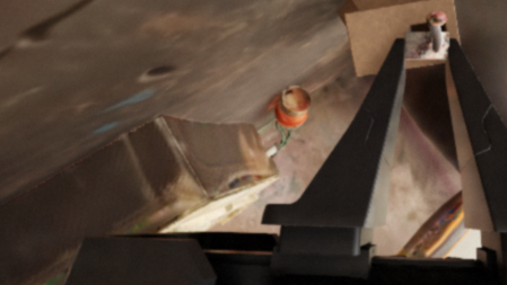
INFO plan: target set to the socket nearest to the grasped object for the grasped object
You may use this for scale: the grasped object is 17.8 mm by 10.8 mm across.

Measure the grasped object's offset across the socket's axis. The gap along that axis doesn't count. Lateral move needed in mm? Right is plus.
1.4 mm
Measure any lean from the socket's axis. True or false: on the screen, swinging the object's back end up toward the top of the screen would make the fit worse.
True
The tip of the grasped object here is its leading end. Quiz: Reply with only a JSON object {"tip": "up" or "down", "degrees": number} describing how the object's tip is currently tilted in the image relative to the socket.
{"tip": "down", "degrees": 12.7}
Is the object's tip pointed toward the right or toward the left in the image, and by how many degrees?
Toward the left, 3.0°
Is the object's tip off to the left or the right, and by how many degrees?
The left, 3.0°
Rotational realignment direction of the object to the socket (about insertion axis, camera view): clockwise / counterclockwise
counterclockwise
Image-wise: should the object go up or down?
Up
